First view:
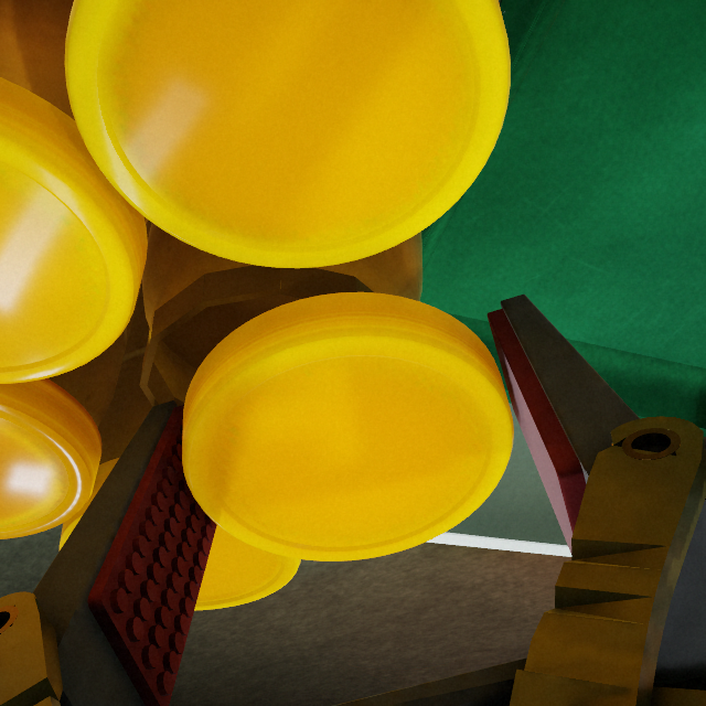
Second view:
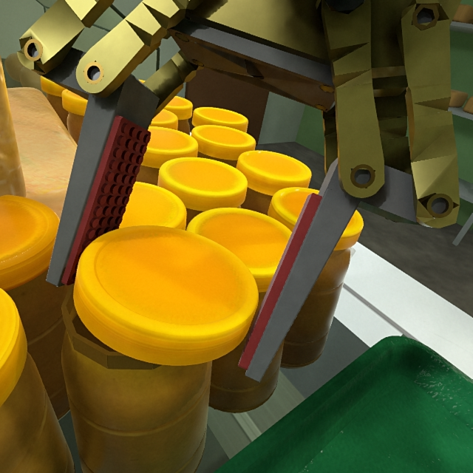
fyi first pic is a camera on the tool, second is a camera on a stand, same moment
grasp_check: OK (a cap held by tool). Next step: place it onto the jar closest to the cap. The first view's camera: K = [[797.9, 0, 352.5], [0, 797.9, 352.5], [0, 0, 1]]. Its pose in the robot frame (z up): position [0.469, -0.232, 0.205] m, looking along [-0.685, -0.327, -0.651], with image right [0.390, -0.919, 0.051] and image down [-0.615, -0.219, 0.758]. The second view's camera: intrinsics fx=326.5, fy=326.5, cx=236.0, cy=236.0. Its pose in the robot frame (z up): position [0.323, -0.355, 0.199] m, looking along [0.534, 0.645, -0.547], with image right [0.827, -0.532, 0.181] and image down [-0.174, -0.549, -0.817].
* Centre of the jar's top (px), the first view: (278, 386)
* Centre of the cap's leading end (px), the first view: (345, 422)
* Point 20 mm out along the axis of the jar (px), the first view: (277, 476)
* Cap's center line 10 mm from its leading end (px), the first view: (351, 462)
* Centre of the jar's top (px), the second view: (141, 296)
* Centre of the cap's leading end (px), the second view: (169, 293)
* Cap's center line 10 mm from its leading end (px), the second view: (176, 269)
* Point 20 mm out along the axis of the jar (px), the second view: (142, 253)
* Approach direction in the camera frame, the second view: [-0.18, 0.82, 0.55]
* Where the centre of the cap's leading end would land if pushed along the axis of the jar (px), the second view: (167, 312)
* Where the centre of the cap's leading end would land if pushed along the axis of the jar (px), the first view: (343, 381)
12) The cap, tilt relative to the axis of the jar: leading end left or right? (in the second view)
Left
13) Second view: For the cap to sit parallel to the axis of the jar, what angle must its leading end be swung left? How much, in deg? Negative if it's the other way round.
-8
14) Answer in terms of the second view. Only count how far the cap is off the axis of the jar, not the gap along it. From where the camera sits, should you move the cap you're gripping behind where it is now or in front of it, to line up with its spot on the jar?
Behind
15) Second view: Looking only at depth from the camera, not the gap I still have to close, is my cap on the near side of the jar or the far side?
It's on the near side.
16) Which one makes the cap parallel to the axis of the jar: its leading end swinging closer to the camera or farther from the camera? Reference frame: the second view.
Farther
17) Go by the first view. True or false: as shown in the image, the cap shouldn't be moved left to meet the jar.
False
